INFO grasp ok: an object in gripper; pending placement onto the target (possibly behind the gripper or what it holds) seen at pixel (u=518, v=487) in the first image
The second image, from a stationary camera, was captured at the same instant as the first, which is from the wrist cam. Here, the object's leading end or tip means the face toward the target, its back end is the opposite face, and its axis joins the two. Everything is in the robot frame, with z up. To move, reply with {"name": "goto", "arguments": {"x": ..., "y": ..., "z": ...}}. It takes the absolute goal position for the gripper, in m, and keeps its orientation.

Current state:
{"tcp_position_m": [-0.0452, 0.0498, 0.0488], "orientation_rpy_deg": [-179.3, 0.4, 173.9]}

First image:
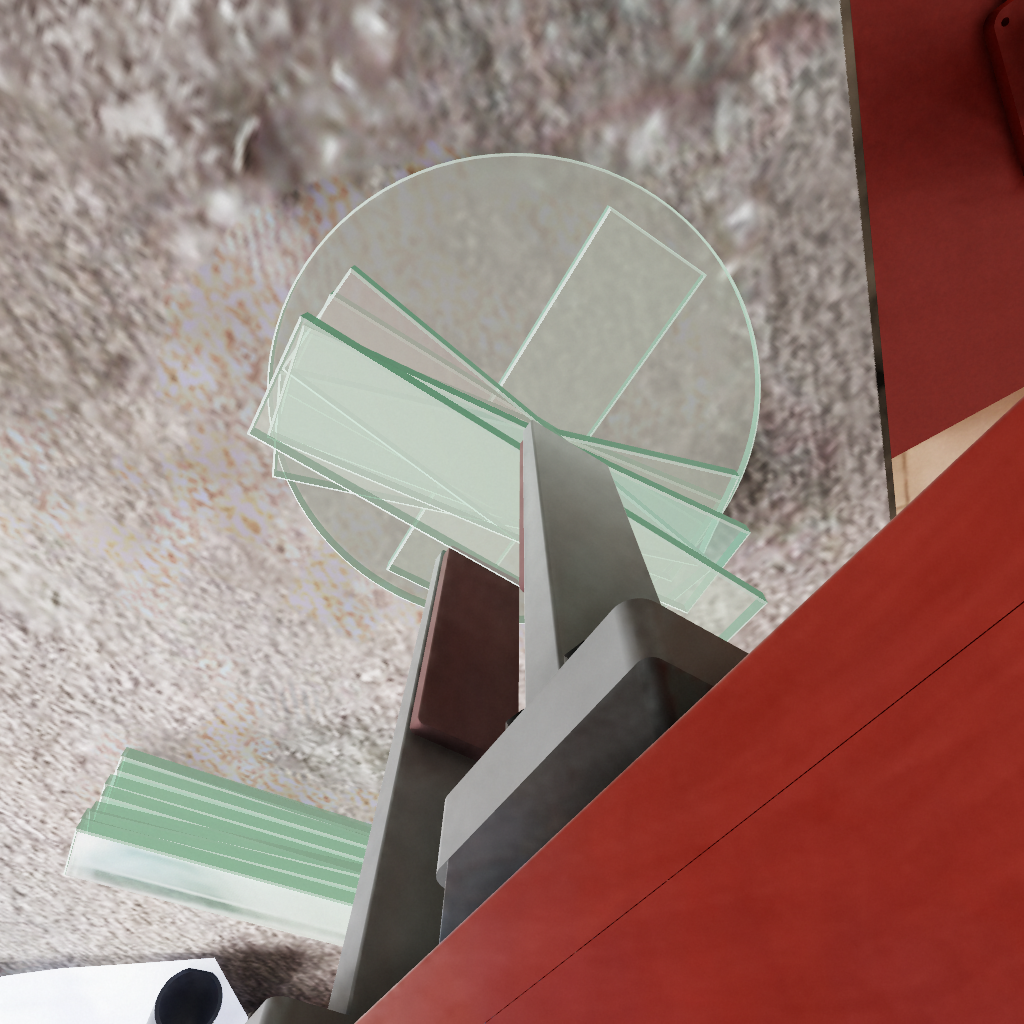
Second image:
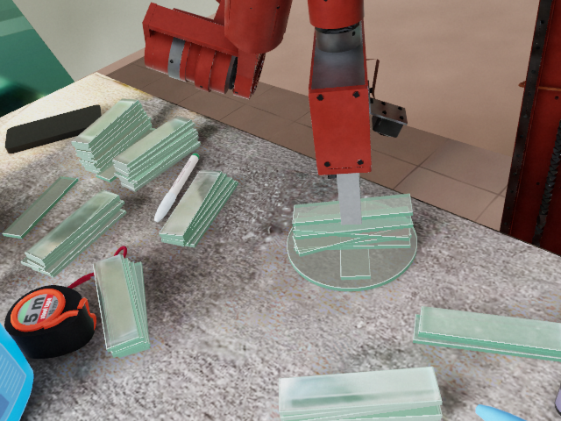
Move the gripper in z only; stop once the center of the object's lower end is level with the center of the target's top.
{"name": "goto", "arguments": {"x": -0.0452, "y": 0.0498, "z": 0.0358}}
